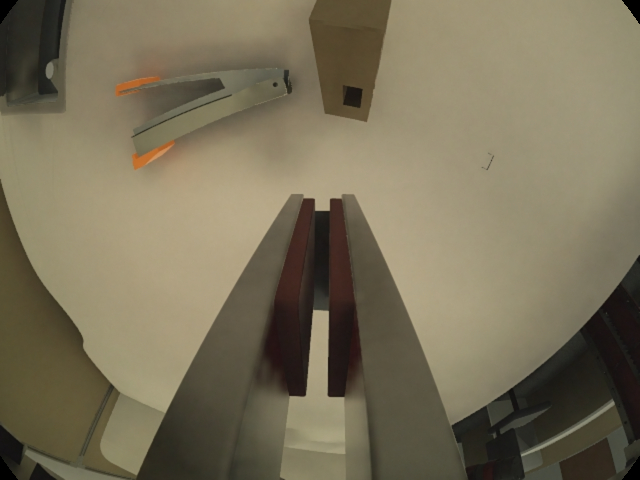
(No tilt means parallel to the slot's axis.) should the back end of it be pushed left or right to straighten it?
left
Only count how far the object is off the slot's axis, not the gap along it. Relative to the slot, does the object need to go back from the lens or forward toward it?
Forward toward the lens, 4.7 mm.
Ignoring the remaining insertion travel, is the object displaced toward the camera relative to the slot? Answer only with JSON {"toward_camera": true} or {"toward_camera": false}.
{"toward_camera": false}
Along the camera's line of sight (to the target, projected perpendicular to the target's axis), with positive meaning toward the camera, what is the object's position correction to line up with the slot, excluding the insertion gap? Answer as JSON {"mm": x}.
{"mm": 4.7}
